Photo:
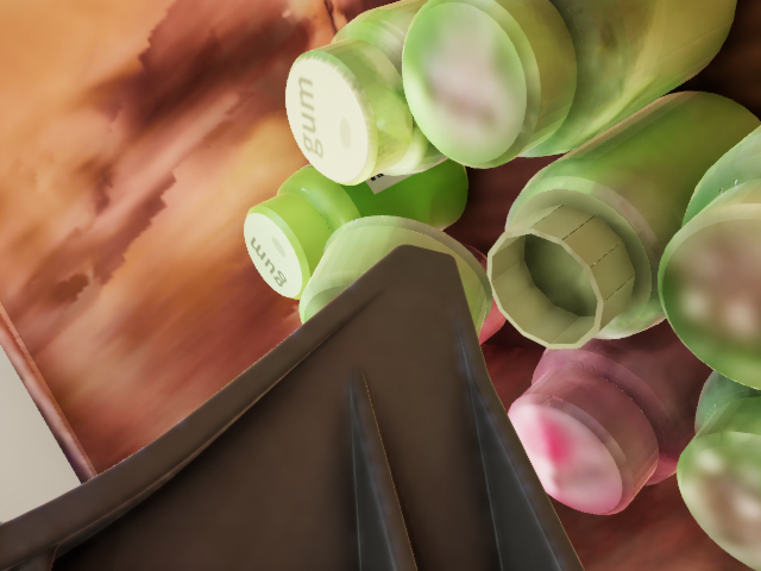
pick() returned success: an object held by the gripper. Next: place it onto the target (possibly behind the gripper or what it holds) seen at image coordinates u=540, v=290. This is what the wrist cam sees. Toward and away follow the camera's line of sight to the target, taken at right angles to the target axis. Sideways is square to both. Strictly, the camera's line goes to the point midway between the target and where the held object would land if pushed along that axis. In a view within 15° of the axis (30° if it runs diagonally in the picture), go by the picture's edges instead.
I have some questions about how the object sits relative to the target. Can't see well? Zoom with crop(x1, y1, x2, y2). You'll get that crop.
crop(290, 50, 720, 480)
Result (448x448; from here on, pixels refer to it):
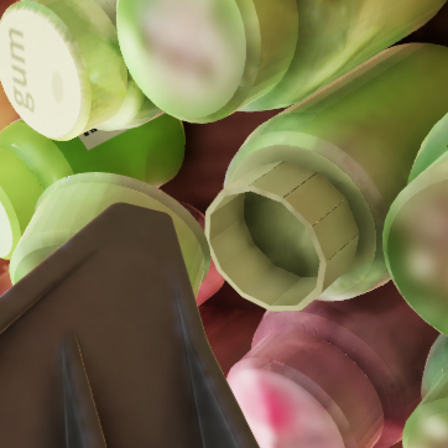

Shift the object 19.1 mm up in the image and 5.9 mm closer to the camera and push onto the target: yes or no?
No. That move goes the wrong way. Tilt the object's back end 26 deg up in the image and 8 deg farther from the camera, pivoting on its leading end. Move the object 19.1 mm down in the image and 5.9 mm closer to the camera. Then guide it straight on.
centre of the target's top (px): x=260, y=250
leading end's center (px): x=119, y=243
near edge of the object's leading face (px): x=168, y=194
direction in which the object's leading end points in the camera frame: [0.32, -0.71, 0.63]
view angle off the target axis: 46 deg
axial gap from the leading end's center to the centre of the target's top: 26.1 mm
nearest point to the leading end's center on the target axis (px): x=187, y=308
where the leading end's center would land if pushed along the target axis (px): x=196, y=193
